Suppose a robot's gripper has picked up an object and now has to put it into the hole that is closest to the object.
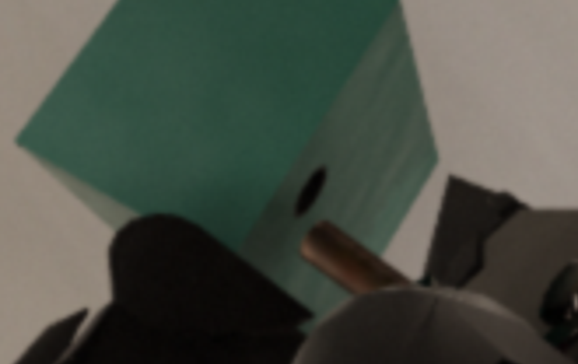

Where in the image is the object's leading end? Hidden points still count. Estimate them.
[310, 235]
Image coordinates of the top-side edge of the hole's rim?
[323, 169]
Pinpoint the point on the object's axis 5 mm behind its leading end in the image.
[348, 263]
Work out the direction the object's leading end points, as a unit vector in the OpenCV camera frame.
[-0.81, -0.53, 0.25]
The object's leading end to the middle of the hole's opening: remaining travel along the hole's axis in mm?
3 mm
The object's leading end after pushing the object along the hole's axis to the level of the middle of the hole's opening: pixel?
[289, 224]
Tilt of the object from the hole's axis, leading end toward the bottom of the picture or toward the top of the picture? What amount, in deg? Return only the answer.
Up, 6°
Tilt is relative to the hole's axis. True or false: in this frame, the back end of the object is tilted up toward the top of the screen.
False
